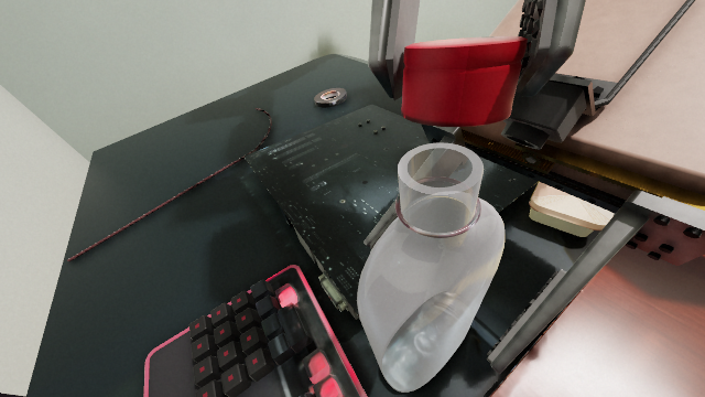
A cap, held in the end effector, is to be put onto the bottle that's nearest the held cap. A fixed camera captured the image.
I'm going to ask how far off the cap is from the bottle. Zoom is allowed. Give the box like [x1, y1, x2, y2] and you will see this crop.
[300, 0, 570, 270]
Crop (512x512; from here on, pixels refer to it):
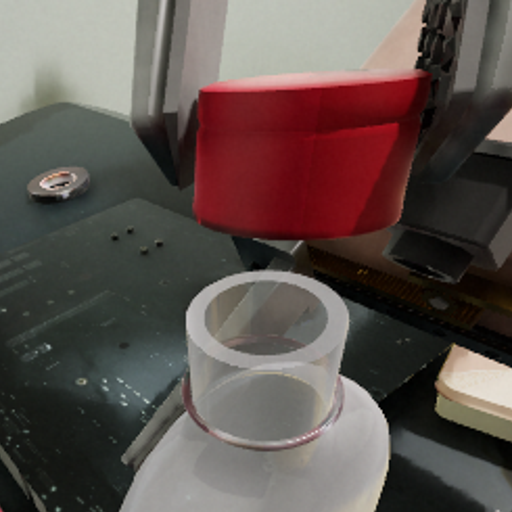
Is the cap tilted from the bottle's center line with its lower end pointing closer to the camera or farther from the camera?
closer
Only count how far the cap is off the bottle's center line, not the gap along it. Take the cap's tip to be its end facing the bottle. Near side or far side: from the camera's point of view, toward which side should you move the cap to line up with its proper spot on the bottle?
Near side
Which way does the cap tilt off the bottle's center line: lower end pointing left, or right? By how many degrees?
left, 3°
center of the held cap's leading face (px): (289, 210)
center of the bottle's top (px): (263, 314)
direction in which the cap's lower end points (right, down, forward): [0.08, 0.84, 0.54]
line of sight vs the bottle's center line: 51°
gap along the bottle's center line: 12.2 mm
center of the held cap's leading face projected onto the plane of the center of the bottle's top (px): (283, 275)
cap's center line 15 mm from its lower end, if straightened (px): (298, 107)
